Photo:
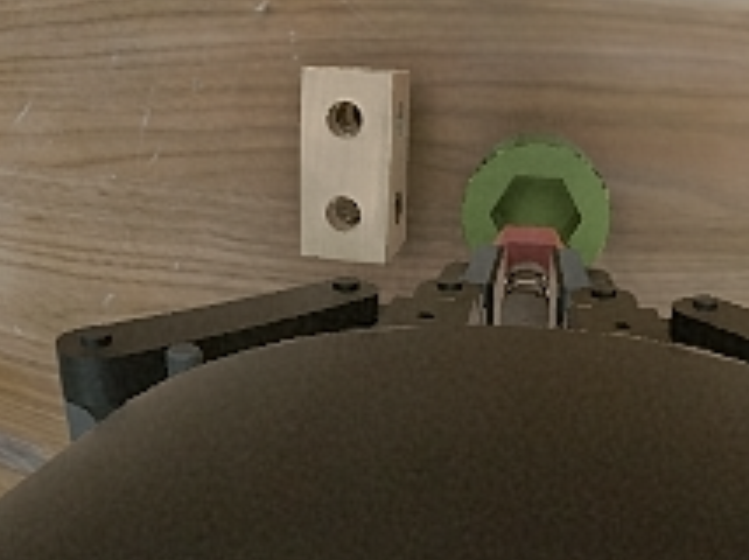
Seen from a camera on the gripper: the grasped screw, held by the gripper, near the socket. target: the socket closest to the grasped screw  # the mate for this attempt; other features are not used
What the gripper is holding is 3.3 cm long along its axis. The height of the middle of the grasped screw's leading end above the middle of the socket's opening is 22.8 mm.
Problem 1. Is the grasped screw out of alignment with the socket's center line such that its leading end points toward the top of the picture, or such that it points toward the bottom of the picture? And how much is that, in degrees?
5° up
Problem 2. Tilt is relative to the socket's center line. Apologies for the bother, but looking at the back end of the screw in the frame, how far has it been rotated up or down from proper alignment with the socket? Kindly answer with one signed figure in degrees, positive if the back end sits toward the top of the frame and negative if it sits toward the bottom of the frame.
-5°
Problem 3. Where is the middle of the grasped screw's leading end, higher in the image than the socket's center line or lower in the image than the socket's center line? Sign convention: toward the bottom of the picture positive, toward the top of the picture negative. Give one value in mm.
8.0
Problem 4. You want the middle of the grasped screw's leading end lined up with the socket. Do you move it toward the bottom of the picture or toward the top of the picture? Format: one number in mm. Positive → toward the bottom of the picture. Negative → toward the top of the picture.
-8.0
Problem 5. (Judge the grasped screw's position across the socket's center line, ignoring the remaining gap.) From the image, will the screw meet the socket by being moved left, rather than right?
No
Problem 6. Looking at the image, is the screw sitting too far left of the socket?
Yes
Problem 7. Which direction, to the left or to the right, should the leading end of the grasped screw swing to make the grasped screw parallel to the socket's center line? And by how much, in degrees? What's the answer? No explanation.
0°
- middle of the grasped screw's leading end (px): (527, 264)
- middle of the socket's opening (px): (536, 217)
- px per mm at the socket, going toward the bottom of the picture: 3.2
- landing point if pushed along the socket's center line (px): (528, 242)
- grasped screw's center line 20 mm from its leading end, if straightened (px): (526, 288)
